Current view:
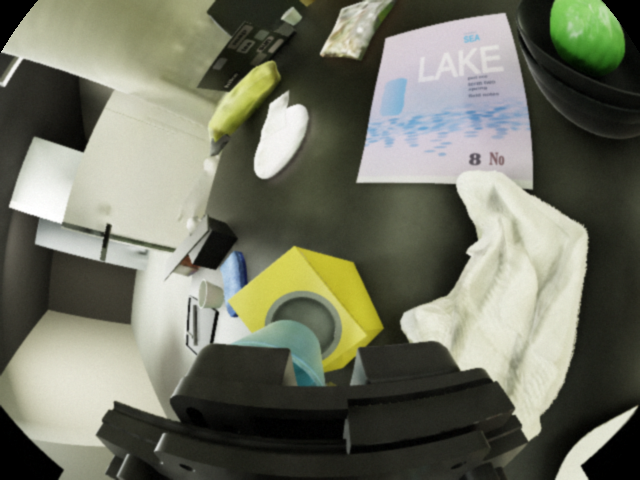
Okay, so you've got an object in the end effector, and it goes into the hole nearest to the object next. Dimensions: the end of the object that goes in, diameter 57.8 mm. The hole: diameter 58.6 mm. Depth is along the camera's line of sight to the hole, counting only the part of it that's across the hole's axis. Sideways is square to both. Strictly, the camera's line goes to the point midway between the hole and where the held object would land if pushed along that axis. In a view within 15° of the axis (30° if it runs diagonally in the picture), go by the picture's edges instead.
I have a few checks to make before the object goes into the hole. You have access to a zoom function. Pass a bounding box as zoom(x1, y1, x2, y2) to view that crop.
zoom(210, 280, 380, 450)
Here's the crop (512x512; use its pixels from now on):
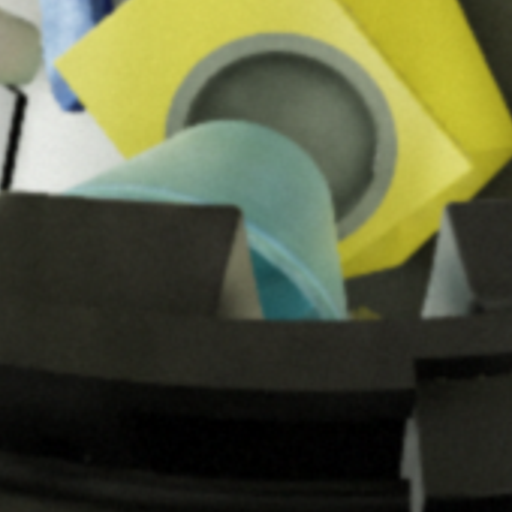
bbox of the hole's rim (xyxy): [182, 51, 377, 238]
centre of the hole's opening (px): [278, 147]

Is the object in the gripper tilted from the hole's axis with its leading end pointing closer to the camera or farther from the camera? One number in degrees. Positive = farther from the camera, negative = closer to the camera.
-6

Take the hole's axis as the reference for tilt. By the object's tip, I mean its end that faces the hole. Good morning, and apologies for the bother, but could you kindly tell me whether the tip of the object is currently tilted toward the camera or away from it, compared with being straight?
Toward
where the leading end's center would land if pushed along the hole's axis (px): [244, 195]
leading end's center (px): [237, 207]
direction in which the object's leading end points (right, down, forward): [0.10, 0.00, 1.00]

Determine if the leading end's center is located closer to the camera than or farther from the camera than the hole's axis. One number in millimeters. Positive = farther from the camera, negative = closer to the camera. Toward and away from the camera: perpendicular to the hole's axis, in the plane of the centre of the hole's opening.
18.6
